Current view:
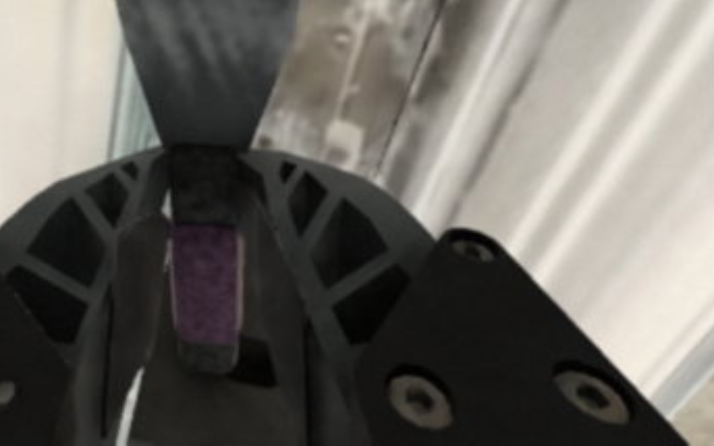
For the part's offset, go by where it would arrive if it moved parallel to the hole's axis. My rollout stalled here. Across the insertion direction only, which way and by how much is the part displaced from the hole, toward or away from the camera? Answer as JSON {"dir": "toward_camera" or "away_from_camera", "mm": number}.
{"dir": "toward_camera", "mm": 6.6}
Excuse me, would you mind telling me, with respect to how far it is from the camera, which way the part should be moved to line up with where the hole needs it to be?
Farther from the camera
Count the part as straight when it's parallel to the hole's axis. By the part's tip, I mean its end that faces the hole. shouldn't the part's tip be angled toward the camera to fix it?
yes
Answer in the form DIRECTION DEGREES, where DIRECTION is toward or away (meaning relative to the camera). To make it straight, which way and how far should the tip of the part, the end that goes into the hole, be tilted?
toward 3
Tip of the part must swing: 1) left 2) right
1
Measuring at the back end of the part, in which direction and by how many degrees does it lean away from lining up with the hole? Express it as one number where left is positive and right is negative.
+9°
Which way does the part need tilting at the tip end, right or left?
Left
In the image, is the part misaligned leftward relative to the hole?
Yes
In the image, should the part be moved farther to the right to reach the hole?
Yes
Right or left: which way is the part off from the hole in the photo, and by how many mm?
Left, 13.0 mm
